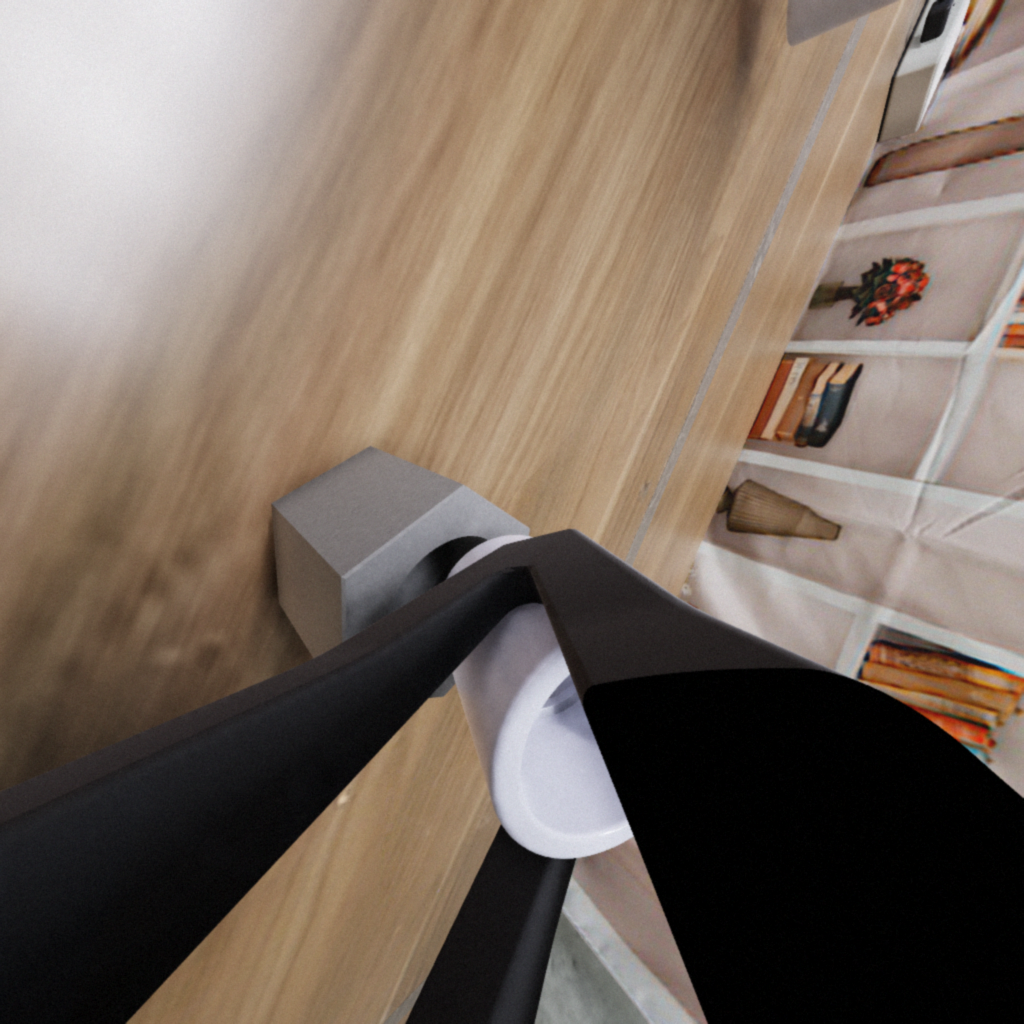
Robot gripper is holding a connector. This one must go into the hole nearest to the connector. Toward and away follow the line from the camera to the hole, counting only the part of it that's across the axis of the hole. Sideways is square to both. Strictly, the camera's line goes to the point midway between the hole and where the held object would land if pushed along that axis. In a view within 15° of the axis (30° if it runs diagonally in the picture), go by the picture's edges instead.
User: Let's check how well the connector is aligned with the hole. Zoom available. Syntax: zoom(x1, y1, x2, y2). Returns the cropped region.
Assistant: zoom(170, 410, 550, 790)
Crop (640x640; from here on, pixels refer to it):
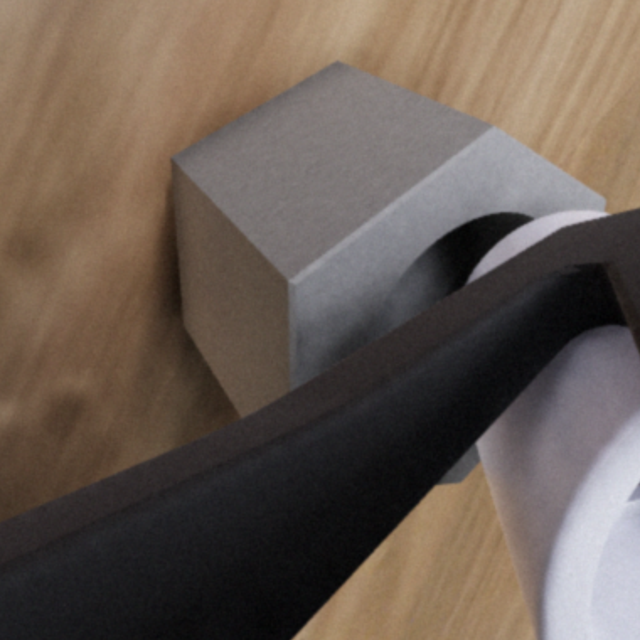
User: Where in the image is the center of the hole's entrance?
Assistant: [477, 325]
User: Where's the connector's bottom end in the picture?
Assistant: [568, 323]
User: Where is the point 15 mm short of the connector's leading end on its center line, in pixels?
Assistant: [611, 375]
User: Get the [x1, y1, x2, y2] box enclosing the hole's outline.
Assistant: [362, 212, 562, 437]
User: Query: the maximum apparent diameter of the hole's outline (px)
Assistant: 258
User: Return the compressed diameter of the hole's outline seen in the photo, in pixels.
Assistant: 157
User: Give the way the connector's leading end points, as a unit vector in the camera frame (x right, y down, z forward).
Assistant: [-0.34, -0.17, 0.93]
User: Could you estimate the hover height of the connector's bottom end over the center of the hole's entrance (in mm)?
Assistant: 10.9
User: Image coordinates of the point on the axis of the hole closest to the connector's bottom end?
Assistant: [527, 364]
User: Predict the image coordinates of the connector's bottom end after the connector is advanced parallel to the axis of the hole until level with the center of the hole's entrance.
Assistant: [518, 289]
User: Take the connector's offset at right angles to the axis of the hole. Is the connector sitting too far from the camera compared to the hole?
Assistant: Yes
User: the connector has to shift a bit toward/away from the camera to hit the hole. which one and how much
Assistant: toward, 3.0 mm
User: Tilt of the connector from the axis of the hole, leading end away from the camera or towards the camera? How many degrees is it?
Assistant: 27.6° away
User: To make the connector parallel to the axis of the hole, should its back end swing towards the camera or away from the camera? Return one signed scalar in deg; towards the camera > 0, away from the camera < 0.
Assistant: -27.6
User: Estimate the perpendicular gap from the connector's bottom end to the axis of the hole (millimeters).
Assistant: 8.2
